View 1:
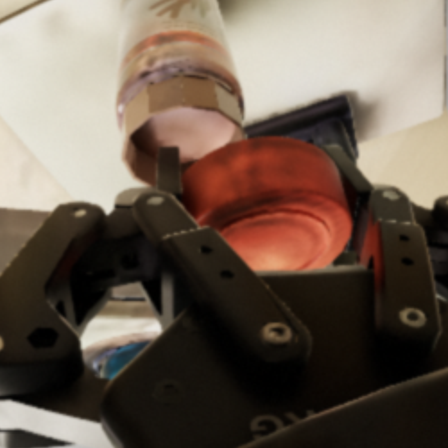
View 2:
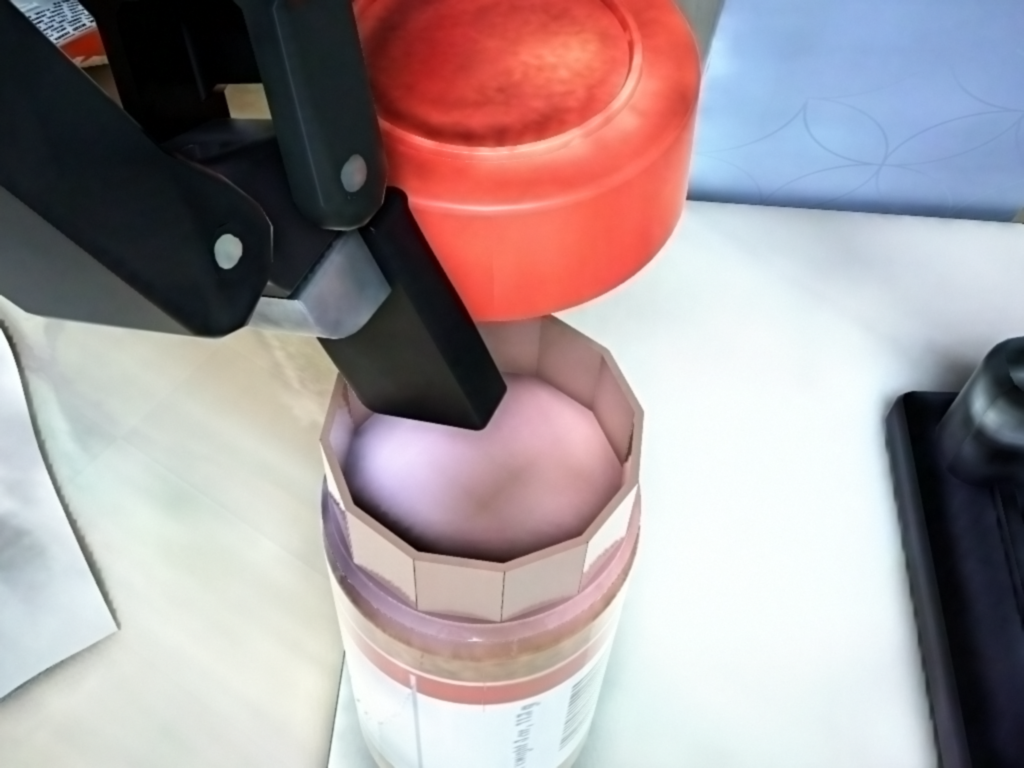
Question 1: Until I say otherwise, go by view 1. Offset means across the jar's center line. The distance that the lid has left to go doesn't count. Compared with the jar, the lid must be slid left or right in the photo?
Left
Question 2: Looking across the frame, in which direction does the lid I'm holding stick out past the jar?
To the right.
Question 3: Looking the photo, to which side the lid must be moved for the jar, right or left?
Left
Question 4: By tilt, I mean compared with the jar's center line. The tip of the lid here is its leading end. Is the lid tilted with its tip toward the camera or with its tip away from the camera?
It's tilted 1.6° with its tip away from the camera.
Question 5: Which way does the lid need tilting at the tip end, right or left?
Left
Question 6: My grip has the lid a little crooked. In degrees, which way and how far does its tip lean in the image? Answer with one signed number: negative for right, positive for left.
-1.6°
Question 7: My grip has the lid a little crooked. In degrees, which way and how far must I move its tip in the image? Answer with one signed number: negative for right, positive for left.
1.6°
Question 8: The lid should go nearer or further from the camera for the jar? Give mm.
Further, 5.8 mm.
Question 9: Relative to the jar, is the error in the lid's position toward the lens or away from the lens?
Toward the lens
